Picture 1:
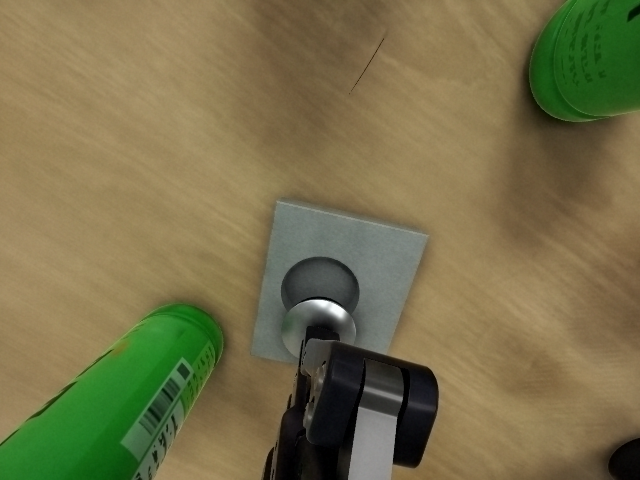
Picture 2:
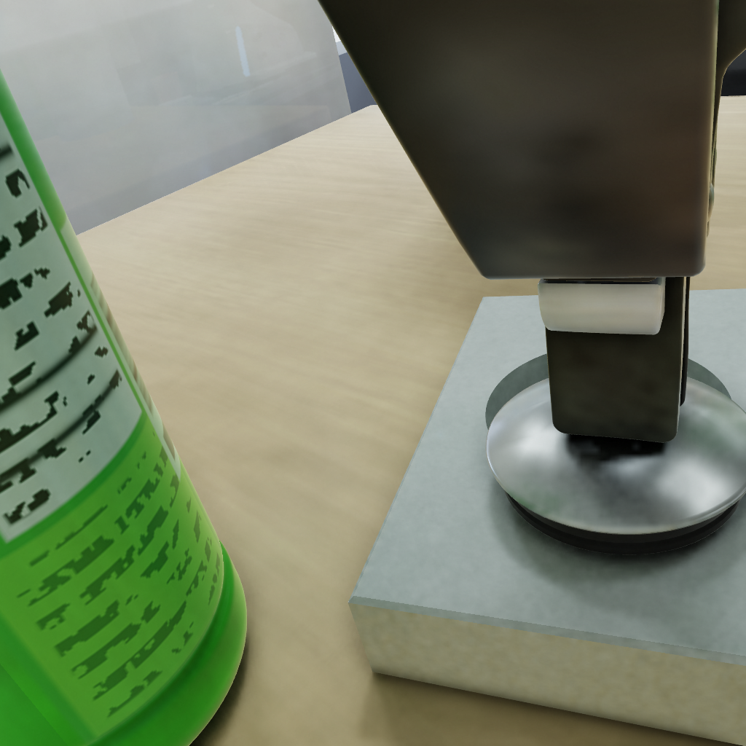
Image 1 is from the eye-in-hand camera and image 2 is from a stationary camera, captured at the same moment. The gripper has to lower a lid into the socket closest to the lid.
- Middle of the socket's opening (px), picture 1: (320, 293)
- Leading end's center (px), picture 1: (318, 325)
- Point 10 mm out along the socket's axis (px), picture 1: (319, 301)
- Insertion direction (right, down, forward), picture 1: [0.03, -0.28, 0.96]
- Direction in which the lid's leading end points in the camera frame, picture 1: [0.02, -0.27, 0.96]
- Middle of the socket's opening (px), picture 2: (602, 404)
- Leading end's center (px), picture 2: (615, 469)
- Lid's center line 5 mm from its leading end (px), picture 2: (615, 450)
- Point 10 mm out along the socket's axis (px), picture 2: (600, 369)
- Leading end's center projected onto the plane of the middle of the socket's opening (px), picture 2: (616, 475)
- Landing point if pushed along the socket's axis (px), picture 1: (318, 324)
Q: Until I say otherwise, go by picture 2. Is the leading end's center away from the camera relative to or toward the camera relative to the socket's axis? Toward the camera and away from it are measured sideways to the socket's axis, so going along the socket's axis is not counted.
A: Toward
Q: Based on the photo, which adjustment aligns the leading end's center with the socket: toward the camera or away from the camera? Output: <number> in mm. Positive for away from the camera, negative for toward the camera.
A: +24.1
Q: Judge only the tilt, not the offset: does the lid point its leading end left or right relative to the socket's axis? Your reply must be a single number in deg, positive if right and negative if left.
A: -1
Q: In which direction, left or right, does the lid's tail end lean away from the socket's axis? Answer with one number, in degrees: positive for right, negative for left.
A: +1
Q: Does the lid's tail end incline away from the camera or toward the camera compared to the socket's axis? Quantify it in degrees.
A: Away, 1°
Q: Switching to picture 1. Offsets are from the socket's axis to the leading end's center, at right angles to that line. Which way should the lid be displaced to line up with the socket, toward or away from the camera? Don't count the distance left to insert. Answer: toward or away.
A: toward
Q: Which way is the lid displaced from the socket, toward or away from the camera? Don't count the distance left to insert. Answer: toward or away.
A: away
